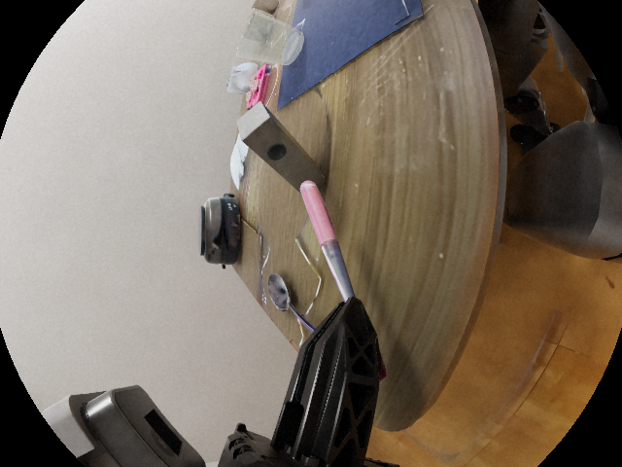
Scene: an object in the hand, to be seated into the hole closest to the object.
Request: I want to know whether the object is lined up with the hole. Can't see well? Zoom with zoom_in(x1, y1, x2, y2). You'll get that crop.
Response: zoom_in(230, 100, 350, 220)
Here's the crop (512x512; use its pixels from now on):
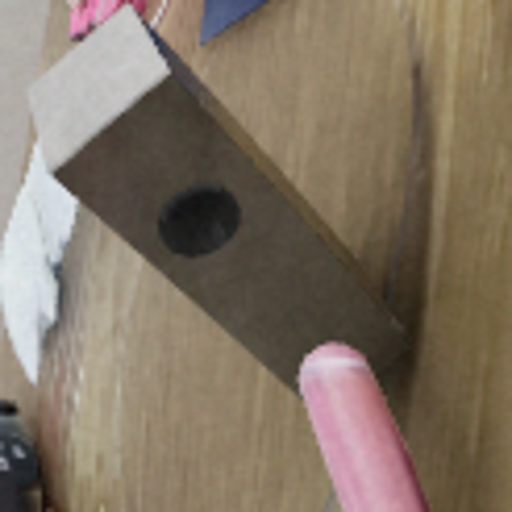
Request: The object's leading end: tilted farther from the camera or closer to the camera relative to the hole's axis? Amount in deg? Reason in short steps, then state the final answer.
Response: If it were straight, the object would be seen about 44° from end-on
It's seen about 52° from end-on
Its tail end leans 52 - 44 = 8° farther from the camera, so its leading end points closer to the camera
Answer: 8 degrees closer
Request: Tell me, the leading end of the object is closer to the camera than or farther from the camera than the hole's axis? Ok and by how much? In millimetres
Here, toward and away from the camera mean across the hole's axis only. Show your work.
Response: Leading end at (325, 354), hole at (199, 221)
Gap along the axis ≈ 33.3 mm
Pushed straight in, it lands at (260, 237)
Its miss has a component of 42.3 px farther from the camera
Scale that way ≈ 4.77 px/mm
Offset = 42.3 / 4.77 = 8.9 mm
Answer: 8.9 mm farther
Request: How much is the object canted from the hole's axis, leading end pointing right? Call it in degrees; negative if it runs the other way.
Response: 6
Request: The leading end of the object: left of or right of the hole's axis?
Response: Right
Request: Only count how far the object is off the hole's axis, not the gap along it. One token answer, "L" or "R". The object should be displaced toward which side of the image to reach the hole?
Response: L
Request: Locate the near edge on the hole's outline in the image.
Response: (182, 189)
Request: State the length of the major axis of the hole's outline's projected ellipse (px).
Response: 86
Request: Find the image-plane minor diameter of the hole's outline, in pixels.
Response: 69
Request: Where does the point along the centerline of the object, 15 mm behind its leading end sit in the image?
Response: (356, 434)
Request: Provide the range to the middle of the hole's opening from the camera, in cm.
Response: 16.2 cm
